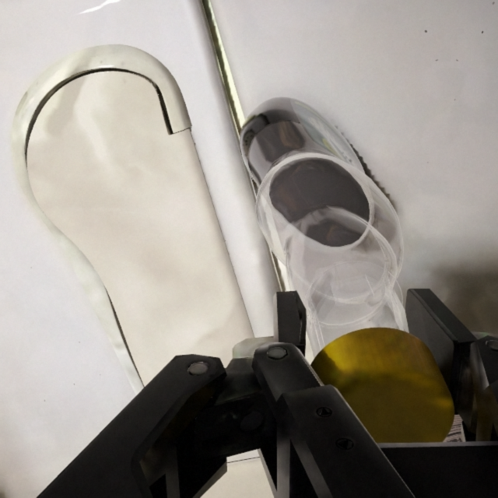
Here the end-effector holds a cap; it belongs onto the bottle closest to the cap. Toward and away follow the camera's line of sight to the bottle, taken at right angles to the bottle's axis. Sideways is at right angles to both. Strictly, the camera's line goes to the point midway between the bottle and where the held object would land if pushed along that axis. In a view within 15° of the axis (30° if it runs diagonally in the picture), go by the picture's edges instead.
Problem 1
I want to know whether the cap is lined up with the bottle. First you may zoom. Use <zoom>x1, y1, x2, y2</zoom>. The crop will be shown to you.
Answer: <zoom>278, 230, 498, 450</zoom>
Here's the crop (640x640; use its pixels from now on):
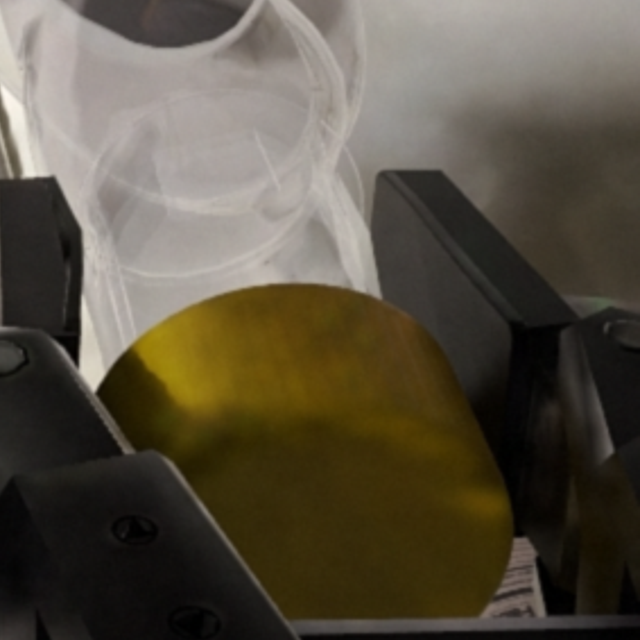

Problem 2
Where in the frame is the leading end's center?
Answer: x=269, y=429

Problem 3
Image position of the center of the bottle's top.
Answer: x=248, y=309

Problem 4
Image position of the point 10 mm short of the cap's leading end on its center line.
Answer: x=294, y=510

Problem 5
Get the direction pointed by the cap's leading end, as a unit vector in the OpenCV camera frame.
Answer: [-0.01, -0.48, 0.87]

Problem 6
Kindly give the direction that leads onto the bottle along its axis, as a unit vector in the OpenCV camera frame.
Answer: [0.01, -0.40, 0.92]

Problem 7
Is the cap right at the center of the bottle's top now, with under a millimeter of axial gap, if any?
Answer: No

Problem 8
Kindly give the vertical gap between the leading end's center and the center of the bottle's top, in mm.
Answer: 19.5

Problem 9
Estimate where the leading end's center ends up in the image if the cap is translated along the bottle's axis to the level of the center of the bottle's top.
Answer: x=231, y=312

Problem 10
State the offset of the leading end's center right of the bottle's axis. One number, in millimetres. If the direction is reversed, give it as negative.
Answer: -1.8

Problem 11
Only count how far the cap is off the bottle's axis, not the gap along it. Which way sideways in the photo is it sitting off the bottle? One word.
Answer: left

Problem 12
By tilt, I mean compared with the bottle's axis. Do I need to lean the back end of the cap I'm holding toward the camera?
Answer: Yes.

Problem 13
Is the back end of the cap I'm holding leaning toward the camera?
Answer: No.
